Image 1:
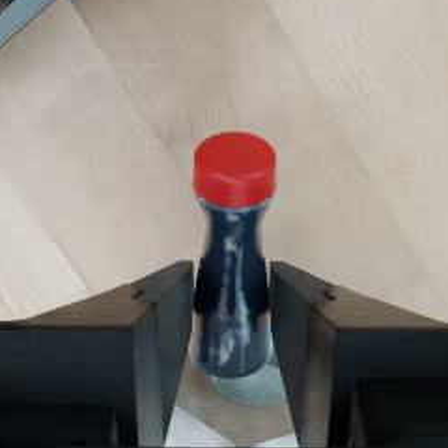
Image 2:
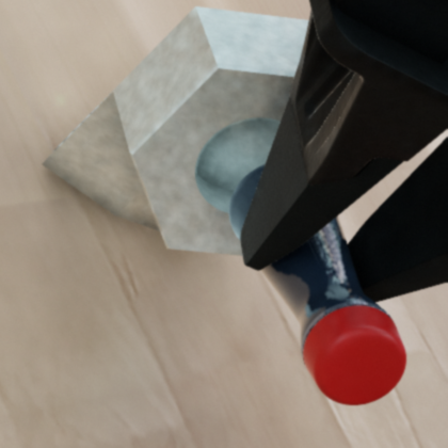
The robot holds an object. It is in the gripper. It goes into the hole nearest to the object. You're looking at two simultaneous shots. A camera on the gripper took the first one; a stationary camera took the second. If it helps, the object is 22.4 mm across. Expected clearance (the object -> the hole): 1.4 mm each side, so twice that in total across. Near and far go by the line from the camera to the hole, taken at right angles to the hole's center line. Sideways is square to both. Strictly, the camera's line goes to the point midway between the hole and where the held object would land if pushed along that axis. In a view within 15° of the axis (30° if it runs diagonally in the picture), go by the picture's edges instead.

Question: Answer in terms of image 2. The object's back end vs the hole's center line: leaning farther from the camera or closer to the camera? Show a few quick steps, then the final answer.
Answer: If it were straight, the object would be seen about 37° from end-on
It's seen about 33° from end-on
Its back end leans 37 - 33 = 4° closer to the camera, so its leading end points farther from the camera
Final answer: closer

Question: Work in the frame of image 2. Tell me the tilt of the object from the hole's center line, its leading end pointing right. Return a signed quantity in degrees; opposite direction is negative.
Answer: -3

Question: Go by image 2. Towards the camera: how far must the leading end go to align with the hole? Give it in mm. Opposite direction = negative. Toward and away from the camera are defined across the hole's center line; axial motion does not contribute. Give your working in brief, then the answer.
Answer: Image 2: leading end at (278, 204), hole at (252, 167)
Image 1: leading end at (230, 347), hole at (257, 370)
Let g be the gap along the axis, d the offset away from image 2's camera, and s the offset to the right in image 2
s ≈ 2.4 mm
In image 2 it looks 9.4 mm out along the axis: 0.58 g + 0.82 d = 9.4
In image 1 it looks -7.4 mm across the axis (right is positive): -0.81 d - 0.58 s = -7.4
Solving: g = 5.7 mm, d = 7.4 mm
Final answer: +7.4
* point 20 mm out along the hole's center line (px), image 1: (259, 314)
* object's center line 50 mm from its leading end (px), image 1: (234, 199)
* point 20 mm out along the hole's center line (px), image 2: (271, 219)
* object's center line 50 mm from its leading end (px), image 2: (343, 331)
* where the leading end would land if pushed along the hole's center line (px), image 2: (272, 189)
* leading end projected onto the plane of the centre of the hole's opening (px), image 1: (230, 363)
